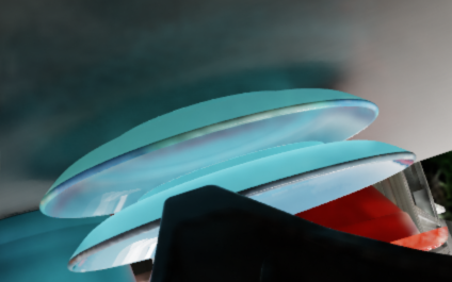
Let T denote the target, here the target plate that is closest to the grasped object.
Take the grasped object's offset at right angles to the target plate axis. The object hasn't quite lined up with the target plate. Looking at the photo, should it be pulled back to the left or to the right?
It should be pulled back to the left.
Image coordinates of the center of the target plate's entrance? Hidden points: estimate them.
(213, 165)
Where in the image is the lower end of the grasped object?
(231, 174)
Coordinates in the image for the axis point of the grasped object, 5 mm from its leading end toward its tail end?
(237, 191)
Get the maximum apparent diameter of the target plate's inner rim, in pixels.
334 px
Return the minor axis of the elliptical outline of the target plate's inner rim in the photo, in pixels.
55 px
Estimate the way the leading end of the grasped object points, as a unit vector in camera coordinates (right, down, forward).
[-0.30, -0.94, 0.18]
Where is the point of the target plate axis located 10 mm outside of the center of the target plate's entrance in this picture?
(223, 199)
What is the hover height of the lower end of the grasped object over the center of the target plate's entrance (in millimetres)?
5 mm
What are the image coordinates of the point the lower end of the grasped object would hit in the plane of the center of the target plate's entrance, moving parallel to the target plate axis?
(227, 158)
